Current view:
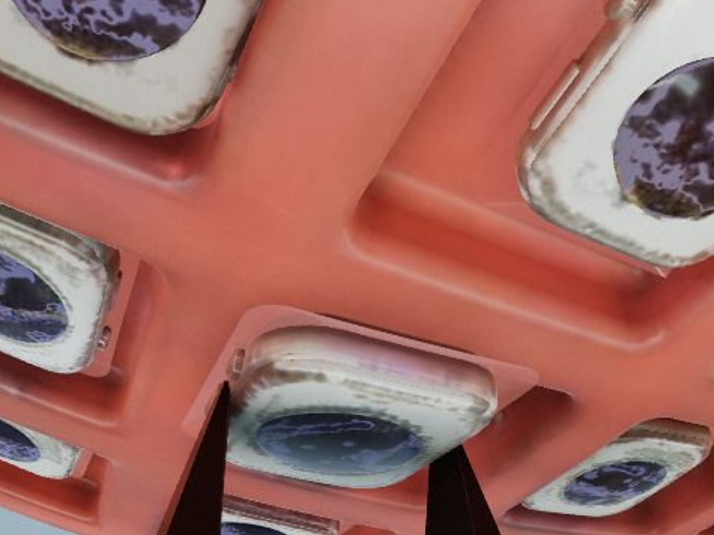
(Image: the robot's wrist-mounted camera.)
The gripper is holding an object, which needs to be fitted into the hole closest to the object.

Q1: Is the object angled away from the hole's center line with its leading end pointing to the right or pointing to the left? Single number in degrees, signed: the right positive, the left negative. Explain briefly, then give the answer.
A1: Leading end at (342, 390)
10 mm back along its center line: (339, 446)
If it were straight, that would be at (338, 444)
The difference has a component of 0.7 px to the right
At about 6.46 px/mm, that's 0.7 / 6.46 = 0.1 mm
Its back end leans asin(0.1 / 10) = 1° that way, so its leading end points to the left
=> -1
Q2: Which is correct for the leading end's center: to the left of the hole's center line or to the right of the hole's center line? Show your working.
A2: Leading end at (342, 390), hole at (379, 438)
Gap along the axis ≈ 2.4 mm
Pushed straight in, it lands at (343, 378)
Its miss has a component of 39.1 px to the left
Scale that way ≈ 5.62 px/mm
Offset = 39.1 / 5.62 = 7.0 mm
=> left
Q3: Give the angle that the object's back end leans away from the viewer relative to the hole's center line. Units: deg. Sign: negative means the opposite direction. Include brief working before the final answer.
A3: If it were straight, the object would be seen about 58° from end-on
It's seen about 64° from end-on
Its back end leans 64 - 58 = 6° away from the viewer, so its leading end points toward the viewer
=> +6
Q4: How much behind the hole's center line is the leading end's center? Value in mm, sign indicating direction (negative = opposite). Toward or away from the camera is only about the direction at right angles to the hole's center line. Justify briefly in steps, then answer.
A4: Leading end at (342, 390), hole at (379, 438)
Gap along the axis ≈ 2.4 mm
Pushed straight in, it lands at (343, 378)
Its miss has a component of 58.3 px toward the viewer
Scale that way ≈ 2.77 px/mm
Offset = 58.3 / 2.77 = 21.0 mm
=> -21.0
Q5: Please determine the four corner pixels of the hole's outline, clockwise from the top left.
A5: (284, 312), (594, 399), (437, 511), (198, 457)
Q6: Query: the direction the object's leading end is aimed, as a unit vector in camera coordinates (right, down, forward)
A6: [0.02, -0.71, 0.71]
